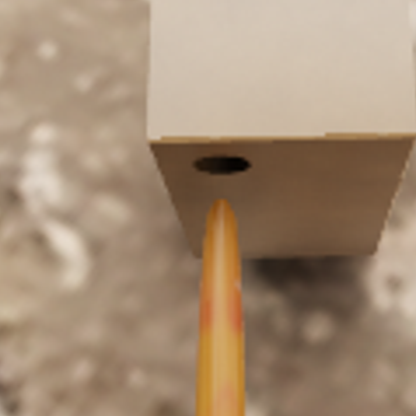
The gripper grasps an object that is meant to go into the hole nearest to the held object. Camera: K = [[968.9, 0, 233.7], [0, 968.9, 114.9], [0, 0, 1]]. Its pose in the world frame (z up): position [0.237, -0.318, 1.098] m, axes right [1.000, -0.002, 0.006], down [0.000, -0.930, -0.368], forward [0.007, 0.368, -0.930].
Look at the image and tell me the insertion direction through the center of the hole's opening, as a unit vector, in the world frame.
[0.00, 1.00, 0.00]
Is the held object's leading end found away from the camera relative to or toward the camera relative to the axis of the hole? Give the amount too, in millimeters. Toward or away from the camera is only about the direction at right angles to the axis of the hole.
away, 7.9 mm
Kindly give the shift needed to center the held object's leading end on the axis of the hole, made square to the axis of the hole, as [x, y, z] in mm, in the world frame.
[0.1, 0.0, 7.9]
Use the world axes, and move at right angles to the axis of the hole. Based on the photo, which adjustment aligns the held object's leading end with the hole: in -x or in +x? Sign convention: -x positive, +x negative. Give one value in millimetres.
-0.1
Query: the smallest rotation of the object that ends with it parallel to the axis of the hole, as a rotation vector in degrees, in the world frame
[0, 0, 0]
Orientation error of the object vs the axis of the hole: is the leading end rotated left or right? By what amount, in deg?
0 degrees
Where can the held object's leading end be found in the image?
[221, 200]
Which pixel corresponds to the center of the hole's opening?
[221, 165]
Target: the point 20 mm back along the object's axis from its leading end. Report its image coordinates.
[220, 330]
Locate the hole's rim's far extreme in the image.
[221, 174]
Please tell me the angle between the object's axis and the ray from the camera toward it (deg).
73 degrees
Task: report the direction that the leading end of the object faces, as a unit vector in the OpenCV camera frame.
[0.00, -0.93, 0.37]
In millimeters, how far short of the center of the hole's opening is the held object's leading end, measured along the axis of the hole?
3.2 mm
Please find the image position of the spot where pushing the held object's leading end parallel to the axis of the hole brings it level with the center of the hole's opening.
[221, 181]
